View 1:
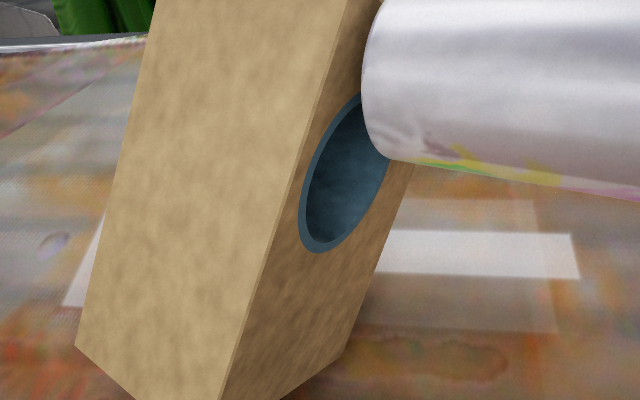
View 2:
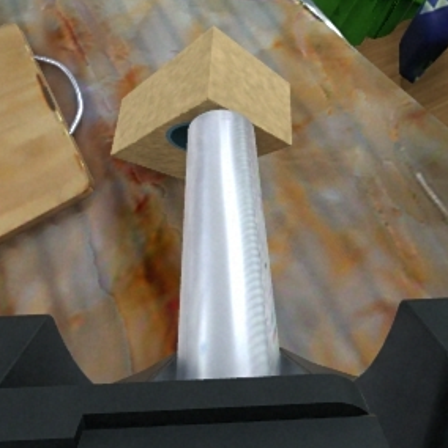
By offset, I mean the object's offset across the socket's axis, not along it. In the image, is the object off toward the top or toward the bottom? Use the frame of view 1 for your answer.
Top
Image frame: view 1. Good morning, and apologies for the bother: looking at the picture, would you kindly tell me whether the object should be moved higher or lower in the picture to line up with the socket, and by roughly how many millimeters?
Lower, by 27.6 mm
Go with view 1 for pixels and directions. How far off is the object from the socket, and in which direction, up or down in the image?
27.6 mm up
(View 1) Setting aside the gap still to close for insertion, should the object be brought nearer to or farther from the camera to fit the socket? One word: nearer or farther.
farther
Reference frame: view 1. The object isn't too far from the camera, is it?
No, it isn't.
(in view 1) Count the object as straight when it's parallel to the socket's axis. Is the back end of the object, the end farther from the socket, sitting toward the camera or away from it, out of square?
Toward the camera
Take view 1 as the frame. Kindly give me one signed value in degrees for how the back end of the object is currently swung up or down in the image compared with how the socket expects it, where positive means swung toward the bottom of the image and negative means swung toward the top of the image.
-11°
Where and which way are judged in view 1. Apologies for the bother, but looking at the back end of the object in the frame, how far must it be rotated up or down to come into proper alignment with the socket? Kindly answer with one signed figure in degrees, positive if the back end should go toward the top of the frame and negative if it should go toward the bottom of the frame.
-11°
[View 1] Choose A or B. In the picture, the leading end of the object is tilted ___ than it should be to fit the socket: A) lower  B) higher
A
